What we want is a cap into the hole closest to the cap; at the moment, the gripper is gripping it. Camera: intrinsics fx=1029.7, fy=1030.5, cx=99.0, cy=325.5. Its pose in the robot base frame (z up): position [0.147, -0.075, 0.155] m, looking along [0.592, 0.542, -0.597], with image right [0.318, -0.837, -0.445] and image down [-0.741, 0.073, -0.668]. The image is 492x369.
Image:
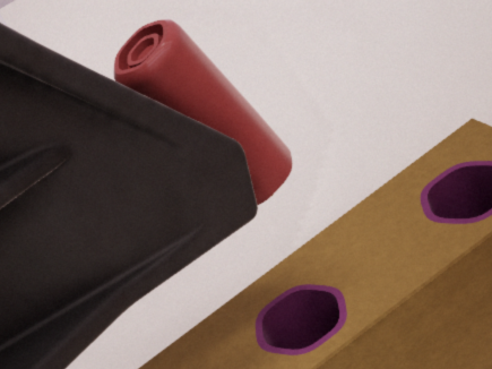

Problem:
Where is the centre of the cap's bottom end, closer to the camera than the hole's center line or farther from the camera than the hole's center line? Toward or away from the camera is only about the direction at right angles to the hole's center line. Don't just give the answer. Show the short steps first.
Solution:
Leading end at (260, 178), hole at (300, 318)
Gap along the axis ≈ 29.2 mm
Pushed straight in, it lands at (318, 303)
Its miss has a component of 5.8 px farther from the camera
Scale that way ≈ 3.81 px/mm
Offset = 5.8 / 3.81 = 1.5 mm
So: farther

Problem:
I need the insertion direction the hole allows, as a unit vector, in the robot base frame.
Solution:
[0.00, 0.00, -1.00]

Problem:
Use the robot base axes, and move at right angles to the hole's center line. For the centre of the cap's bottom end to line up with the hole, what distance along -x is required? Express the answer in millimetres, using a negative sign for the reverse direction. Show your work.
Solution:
Move right ≈ -4.0 mm, along [0.49, -0.87, 0.00]
Move farther from the camera ≈ -1.5 mm, along [0.87, 0.49, 0.00]
x: -4.0 × 0.49 + -1.5 × 0.87 = -3.3 mm
So: 3.3

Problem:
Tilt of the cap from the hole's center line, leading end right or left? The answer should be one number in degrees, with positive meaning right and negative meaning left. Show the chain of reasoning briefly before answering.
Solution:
Leading end at (260, 178)
30 mm back along its center line: (142, 49)
If it were straight, that would be at (185, 17)
The difference has a component of 52.1 px left
At about 7.19 px/mm, that's 52.1 / 7.19 = 7.2 mm
Its back end leans asin(7.2 / 30) = 14° that way, so its leading end points right
So: 14

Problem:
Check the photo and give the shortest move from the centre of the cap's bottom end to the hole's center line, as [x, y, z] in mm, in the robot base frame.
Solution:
[-3.3, 2.7, 0.0]

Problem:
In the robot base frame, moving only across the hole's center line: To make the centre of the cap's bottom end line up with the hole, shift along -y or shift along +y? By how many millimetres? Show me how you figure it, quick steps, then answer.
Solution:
Move right ≈ -4.0 mm, along [0.49, -0.87, 0.00]
Move farther from the camera ≈ -1.5 mm, along [0.87, 0.49, 0.00]
y: -4.0 × -0.87 + -1.5 × 0.49 = 2.7 mm
So: +y, 2.7 mm

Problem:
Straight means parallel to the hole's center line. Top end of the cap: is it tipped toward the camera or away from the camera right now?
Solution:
toward

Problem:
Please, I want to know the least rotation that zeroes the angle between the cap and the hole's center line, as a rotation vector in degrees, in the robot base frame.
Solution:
[11, 8, 0]

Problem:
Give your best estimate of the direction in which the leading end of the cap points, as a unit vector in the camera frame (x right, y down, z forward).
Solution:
[0.64, 0.53, 0.56]

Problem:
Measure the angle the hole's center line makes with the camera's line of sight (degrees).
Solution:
48°
